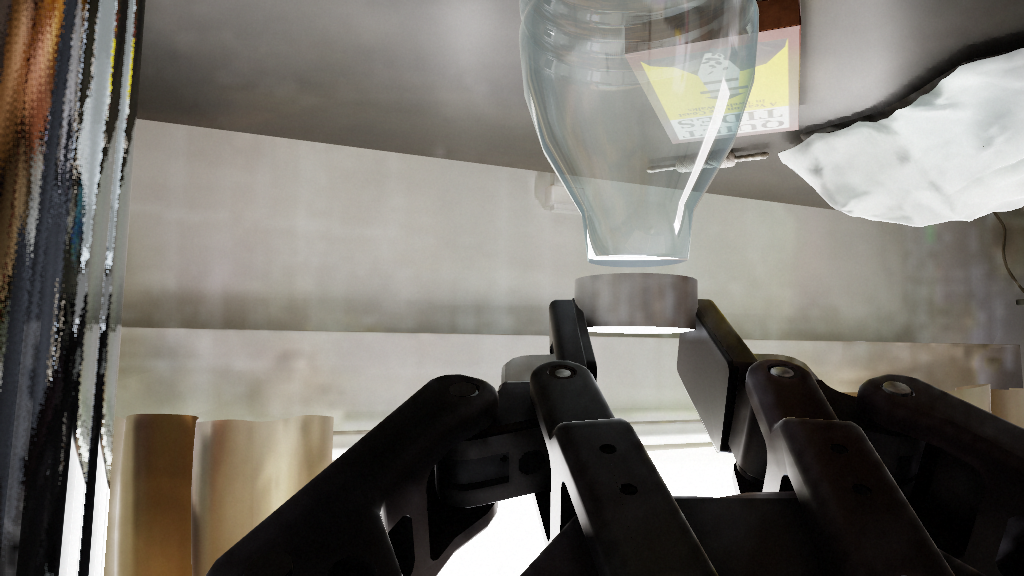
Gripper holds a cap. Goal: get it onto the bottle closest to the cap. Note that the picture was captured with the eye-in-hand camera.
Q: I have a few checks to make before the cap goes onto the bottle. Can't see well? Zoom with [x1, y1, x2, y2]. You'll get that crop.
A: [530, 150, 750, 370]
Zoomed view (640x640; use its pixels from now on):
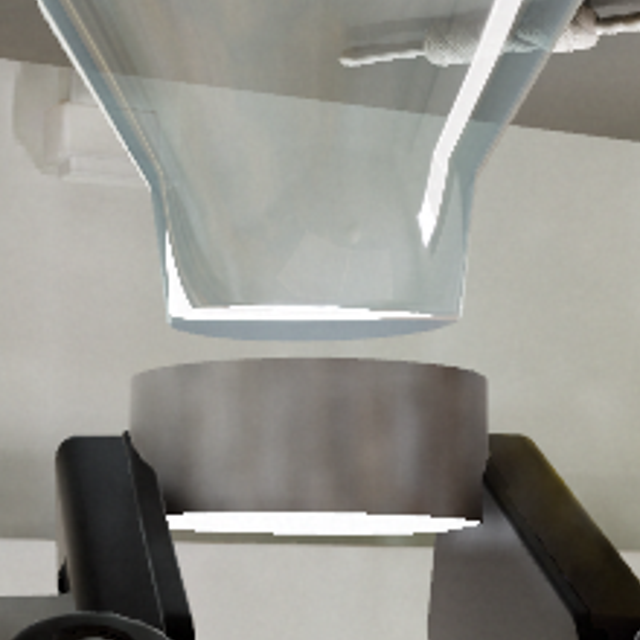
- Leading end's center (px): (305, 381)
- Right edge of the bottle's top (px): (464, 317)
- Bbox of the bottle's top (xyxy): [166, 296, 463, 341]
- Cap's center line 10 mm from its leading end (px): (305, 500)
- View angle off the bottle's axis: 81°
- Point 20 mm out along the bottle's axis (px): (316, 552)
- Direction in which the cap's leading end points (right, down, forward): [0.02, -0.99, 0.12]
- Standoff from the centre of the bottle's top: 6 mm
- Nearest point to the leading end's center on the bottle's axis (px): (313, 387)
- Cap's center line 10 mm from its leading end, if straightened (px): (307, 500)

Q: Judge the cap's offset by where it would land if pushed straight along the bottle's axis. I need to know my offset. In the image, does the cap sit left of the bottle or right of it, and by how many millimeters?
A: Left of it, 1 mm

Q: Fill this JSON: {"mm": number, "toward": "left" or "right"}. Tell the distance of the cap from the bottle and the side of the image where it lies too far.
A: {"mm": 1, "toward": "left"}

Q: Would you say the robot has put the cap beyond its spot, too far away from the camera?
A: No

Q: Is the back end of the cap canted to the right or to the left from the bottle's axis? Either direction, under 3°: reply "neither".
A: neither
